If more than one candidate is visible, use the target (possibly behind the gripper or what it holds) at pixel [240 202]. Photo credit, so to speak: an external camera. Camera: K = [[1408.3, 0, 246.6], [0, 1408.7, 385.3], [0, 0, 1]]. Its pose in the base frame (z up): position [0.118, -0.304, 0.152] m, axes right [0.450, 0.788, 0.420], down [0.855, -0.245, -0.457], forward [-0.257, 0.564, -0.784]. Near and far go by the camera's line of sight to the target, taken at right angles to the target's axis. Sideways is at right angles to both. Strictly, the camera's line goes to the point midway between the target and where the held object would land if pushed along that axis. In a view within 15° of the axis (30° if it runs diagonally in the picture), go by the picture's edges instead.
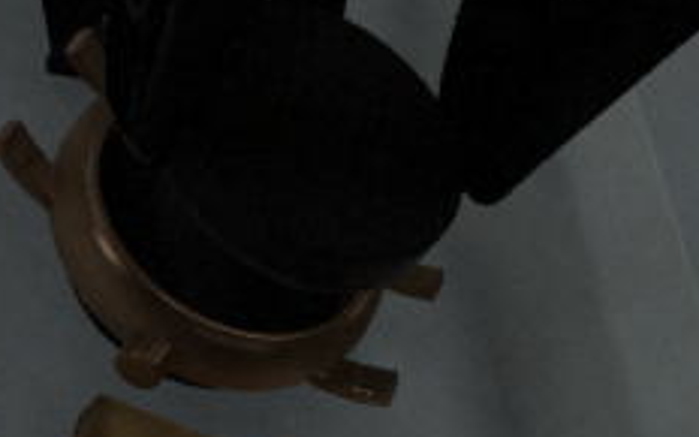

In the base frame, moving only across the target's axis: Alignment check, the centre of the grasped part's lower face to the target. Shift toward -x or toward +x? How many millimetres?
-x, 1.7 mm
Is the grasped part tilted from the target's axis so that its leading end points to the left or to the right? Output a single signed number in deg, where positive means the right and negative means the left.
1
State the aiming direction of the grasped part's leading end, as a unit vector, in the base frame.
[0.01, 0.00, -1.00]
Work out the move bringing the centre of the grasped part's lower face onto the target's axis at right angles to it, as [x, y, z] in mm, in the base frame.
[-1.7, -1.6, 0.0]
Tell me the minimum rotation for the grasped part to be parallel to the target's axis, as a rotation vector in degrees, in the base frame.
[0, 1, 0]
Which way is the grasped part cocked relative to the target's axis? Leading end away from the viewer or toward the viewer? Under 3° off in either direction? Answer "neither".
neither
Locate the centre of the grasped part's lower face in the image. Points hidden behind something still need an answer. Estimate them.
(296, 162)
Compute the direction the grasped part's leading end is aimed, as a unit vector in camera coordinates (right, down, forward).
[-0.41, 0.47, 0.78]
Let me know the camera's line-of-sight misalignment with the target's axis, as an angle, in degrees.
44°
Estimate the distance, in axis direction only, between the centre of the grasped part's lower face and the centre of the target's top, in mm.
10.0 mm
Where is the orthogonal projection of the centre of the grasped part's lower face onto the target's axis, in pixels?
(278, 151)
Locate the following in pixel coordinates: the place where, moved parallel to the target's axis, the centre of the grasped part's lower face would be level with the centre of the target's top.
(257, 212)
